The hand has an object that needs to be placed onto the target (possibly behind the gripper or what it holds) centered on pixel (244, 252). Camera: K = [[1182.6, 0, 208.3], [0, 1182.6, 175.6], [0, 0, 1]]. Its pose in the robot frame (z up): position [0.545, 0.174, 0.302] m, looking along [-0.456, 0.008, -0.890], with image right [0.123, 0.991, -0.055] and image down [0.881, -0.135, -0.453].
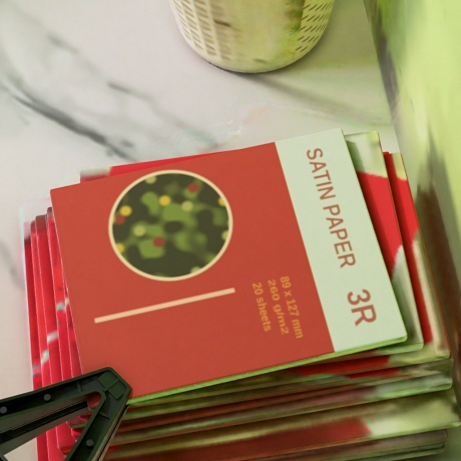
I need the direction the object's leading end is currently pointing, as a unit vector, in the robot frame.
[0.00, -0.02, -1.00]
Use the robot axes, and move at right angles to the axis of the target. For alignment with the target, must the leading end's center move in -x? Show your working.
Move right ≈ 10.1 mm, along [0.05, 1.00, 0.00]
Move away from the camera ≈ 7.6 mm, along [-1.00, 0.05, 0.00]
x: 10.1 × 0.05 + 7.6 × -1.0 = -7.1 mm
Answer: Yes
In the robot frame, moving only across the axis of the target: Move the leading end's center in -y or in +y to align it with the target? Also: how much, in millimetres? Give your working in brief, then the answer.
Move right ≈ 10.1 mm, along [0.05, 1.00, 0.00]
Move away from the camera ≈ 7.6 mm, along [-1.00, 0.05, 0.00]
y: 10.1 × 1.0 + 7.6 × 0.05 = 10.5 mm
Answer: +y, 10.5 mm
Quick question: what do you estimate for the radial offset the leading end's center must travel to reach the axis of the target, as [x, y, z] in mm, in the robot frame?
[-7.1, 10.4, 0.0]
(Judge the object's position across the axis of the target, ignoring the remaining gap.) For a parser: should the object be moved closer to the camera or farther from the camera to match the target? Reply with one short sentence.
It should be moved farther from the camera.
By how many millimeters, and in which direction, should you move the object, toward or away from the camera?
7.6 mm away from the camera
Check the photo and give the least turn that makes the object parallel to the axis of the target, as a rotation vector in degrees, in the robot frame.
[1, 0, 0]
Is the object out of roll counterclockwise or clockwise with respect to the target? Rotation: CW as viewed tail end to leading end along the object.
Counterclockwise
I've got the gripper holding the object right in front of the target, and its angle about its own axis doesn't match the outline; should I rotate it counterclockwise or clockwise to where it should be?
Rotate it 6° clockwise.
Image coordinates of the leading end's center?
(222,266)
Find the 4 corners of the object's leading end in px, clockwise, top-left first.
(50,195), (340,133), (406,341), (90,413)
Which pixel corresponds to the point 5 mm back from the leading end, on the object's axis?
(222,261)
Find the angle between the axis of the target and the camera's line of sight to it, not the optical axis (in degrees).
23 deg
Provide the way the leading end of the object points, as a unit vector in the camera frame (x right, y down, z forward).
[0.03, 0.46, 0.89]
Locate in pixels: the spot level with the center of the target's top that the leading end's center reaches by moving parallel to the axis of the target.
(222,270)
